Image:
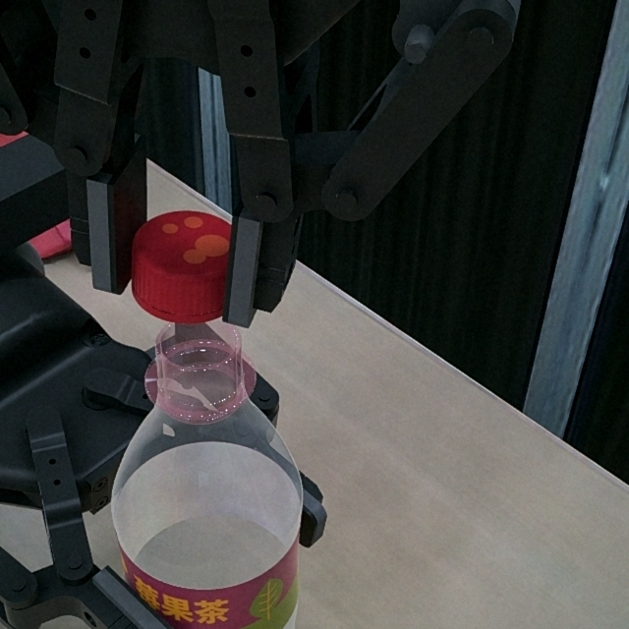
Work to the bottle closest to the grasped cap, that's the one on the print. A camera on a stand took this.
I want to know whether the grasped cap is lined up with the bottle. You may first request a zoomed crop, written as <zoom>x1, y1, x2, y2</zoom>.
<zoom>60, 180, 320, 440</zoom>
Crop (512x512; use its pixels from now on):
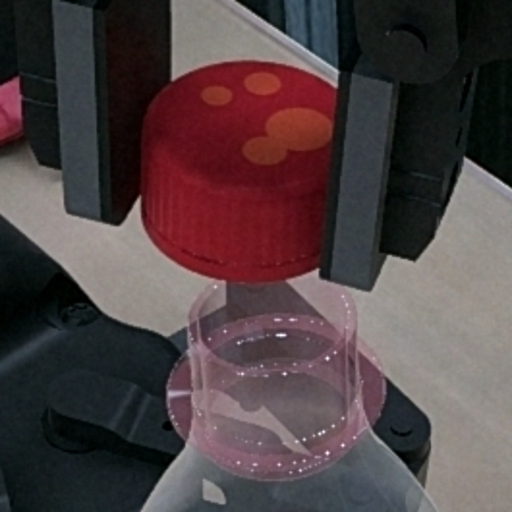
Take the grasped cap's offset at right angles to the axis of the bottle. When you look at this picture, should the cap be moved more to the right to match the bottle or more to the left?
right
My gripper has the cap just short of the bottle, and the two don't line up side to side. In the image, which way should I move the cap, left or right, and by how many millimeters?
Right, 2 mm
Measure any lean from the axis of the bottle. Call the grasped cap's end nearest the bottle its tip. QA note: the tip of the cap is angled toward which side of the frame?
Left
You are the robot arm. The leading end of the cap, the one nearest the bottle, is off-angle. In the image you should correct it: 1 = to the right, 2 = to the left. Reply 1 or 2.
1
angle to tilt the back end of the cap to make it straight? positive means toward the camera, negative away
-1.7°
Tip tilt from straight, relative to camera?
1.7° away from the camera.
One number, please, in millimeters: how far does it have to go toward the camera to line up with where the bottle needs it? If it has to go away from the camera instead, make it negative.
-5 mm
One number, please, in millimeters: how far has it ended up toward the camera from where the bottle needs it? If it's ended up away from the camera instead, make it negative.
+5 mm
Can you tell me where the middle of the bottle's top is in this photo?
(272, 316)
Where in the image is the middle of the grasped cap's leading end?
(249, 211)
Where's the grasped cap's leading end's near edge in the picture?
(255, 284)
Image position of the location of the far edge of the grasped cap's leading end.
(243, 142)
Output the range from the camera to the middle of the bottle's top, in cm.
29.5 cm
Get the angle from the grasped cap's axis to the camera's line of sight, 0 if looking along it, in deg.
48.8
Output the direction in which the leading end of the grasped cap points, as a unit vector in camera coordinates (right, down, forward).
[-0.11, 0.73, 0.67]
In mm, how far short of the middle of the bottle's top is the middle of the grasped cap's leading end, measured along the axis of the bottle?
24 mm
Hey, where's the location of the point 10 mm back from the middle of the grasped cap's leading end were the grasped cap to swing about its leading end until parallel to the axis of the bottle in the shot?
(244, 153)
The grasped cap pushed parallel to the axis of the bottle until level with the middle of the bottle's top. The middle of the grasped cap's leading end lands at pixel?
(261, 338)
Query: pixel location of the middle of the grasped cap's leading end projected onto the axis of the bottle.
(260, 188)
